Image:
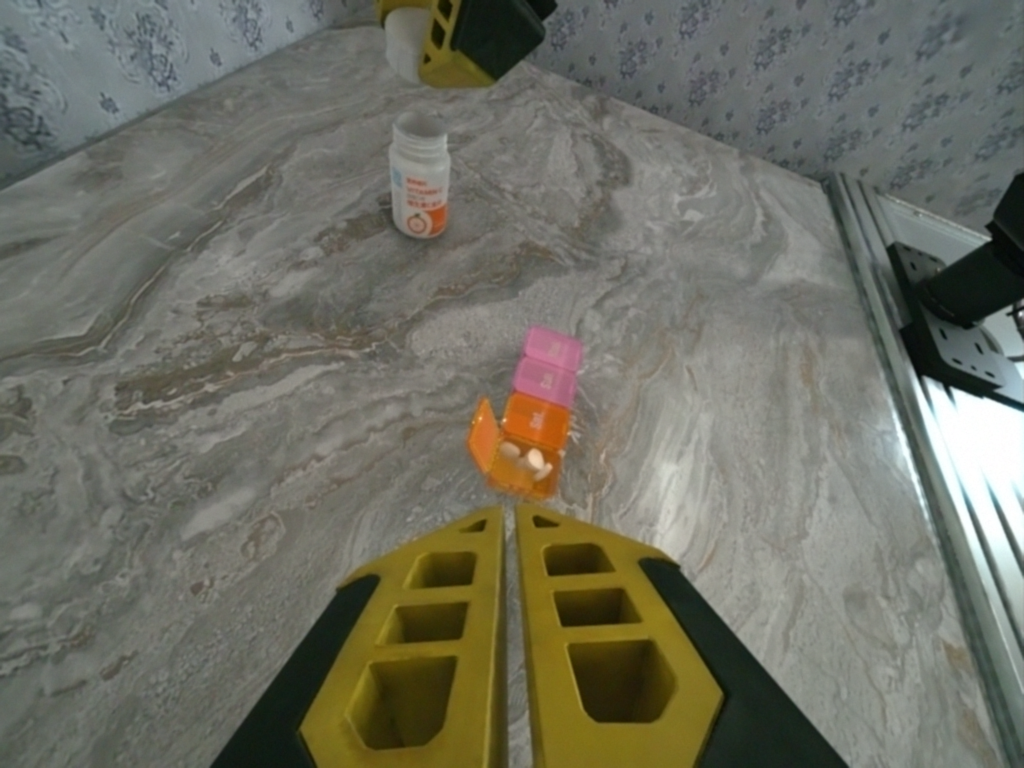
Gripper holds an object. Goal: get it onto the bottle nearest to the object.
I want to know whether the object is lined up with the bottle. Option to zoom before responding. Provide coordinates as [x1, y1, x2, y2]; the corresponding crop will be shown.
[310, 0, 510, 200]
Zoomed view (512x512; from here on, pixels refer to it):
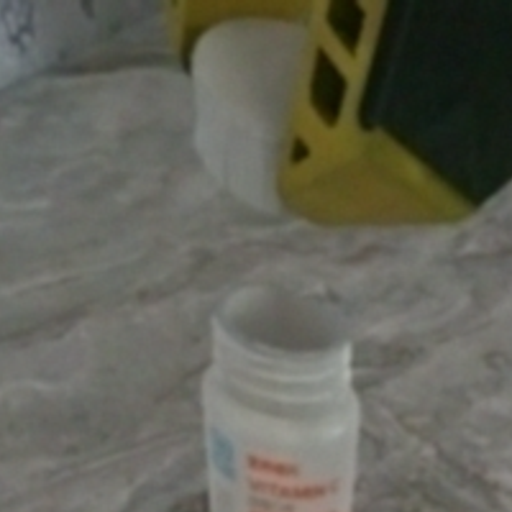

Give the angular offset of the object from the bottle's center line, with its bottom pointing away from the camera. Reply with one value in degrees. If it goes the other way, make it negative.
11

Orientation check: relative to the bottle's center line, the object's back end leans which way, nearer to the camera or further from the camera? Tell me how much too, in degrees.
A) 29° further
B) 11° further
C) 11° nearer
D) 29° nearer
C
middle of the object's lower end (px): (287, 156)
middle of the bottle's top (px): (283, 318)
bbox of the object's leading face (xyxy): [194, 93, 374, 221]
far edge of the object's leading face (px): (287, 97)
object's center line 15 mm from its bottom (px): (289, 81)
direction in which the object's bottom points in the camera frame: [-0.26, 0.31, 0.91]
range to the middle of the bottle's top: 31.5 cm
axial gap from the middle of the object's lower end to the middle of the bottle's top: 35.0 mm
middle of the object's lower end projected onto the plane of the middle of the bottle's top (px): (285, 317)
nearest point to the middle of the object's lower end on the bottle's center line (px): (284, 157)
